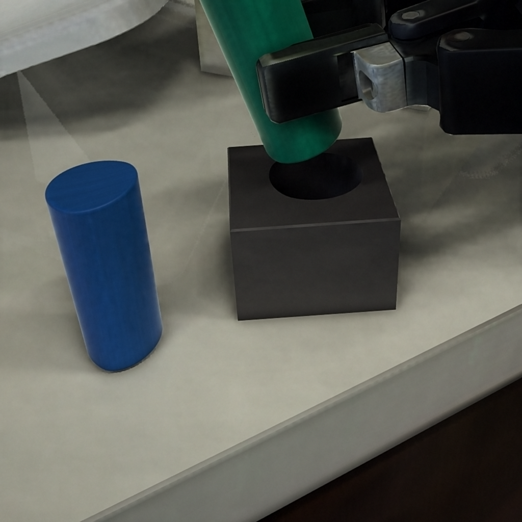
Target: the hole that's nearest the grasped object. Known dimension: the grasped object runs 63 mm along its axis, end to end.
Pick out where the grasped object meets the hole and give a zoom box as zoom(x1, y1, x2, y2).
zoom(120, 0, 430, 310)
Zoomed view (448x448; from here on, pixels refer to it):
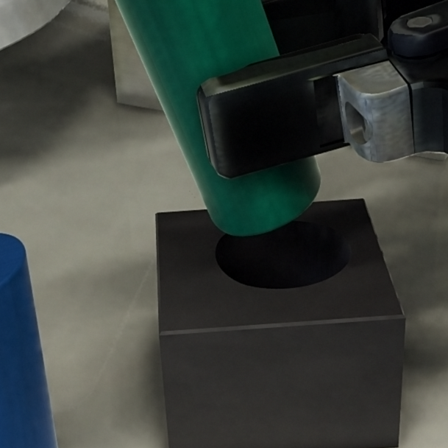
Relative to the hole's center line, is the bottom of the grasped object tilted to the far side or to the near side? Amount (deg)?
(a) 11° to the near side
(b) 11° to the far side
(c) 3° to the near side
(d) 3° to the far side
b
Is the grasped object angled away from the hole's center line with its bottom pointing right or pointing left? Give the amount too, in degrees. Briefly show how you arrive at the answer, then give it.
Bottom at [264, 196]
30 mm back along its center line: [221, 88]
If it were straight, that would be at [261, 70]
The difference has a component of 39.5 px left
At about 4.67 px/mm, that's 39.5 / 4.67 = 8.5 mm
Its upper end leans asin(8.5 / 30) = 16° that way, so its bottom points right
=> right, 16°
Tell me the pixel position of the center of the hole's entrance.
[281, 252]
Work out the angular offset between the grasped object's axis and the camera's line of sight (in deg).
54°
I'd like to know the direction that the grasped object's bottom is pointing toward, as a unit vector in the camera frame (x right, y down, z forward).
[0.34, 0.66, 0.68]
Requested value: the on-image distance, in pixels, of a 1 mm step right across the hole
4.2
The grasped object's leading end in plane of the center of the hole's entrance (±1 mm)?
no
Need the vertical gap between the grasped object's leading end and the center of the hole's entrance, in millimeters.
15.8 mm
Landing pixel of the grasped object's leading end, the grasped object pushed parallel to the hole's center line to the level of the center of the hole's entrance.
[265, 256]
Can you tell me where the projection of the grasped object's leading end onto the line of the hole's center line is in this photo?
[280, 192]
